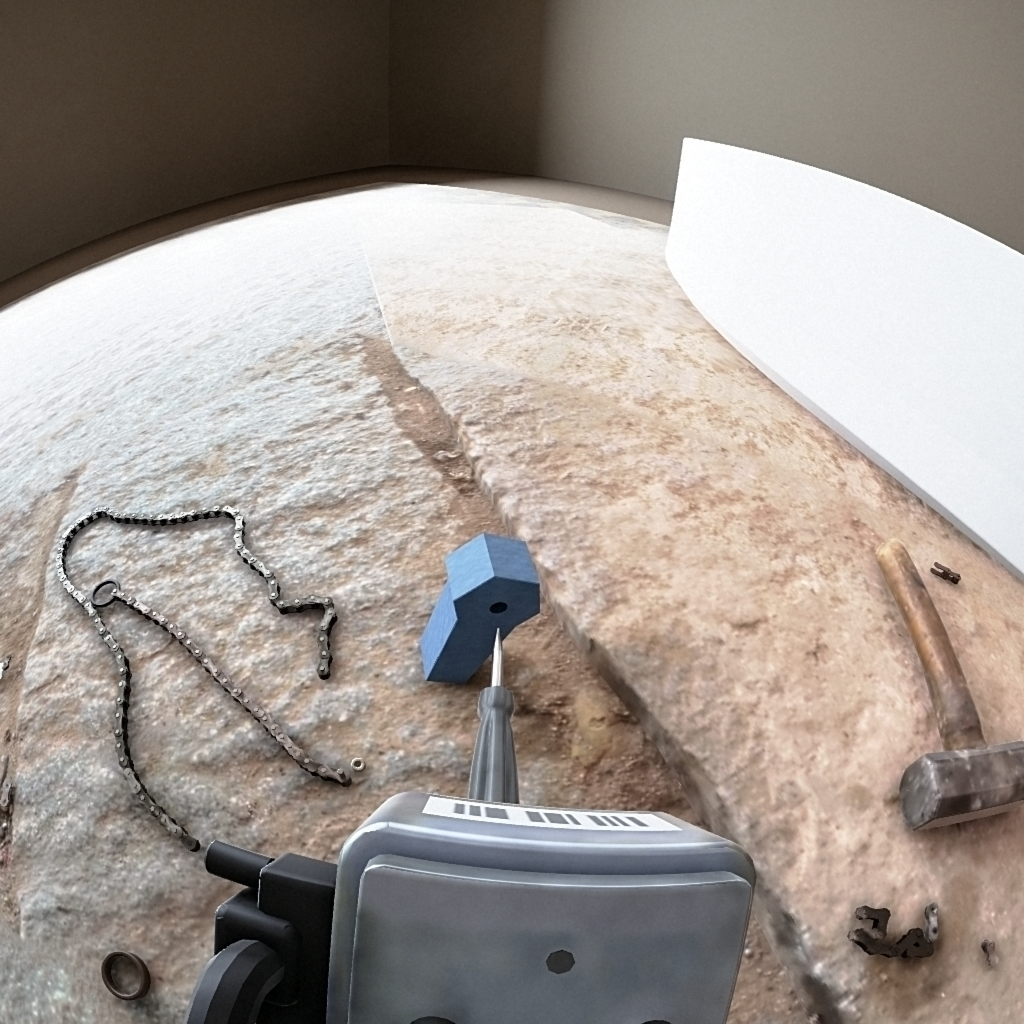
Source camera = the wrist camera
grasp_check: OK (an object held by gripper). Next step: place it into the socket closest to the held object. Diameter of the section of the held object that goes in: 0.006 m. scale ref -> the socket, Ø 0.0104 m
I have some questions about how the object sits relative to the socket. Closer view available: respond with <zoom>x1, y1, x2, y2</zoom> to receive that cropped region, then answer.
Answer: <zoom>450, 570, 570, 690</zoom>
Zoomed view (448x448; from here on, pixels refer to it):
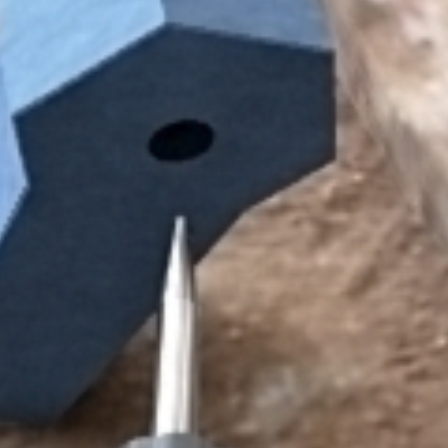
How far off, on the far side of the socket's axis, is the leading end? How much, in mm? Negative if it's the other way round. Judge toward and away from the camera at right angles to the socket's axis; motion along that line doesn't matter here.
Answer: 1.1
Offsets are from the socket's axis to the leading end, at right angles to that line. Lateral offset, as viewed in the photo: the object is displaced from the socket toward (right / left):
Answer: Left
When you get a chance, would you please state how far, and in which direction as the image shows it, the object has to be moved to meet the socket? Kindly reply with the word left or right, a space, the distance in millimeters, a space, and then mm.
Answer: right 2.9 mm
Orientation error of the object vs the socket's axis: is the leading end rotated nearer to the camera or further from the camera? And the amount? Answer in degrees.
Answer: 20° further
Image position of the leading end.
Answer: [181, 222]
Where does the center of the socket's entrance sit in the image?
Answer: [181, 141]
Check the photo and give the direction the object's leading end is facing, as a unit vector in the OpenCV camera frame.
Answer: [0.00, -0.42, 0.91]
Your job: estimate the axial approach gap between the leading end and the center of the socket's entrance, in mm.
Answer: 13.6
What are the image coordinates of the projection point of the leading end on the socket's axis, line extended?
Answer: [199, 213]
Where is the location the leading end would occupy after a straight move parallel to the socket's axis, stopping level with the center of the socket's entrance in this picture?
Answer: [163, 150]
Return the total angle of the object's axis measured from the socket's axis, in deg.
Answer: 22
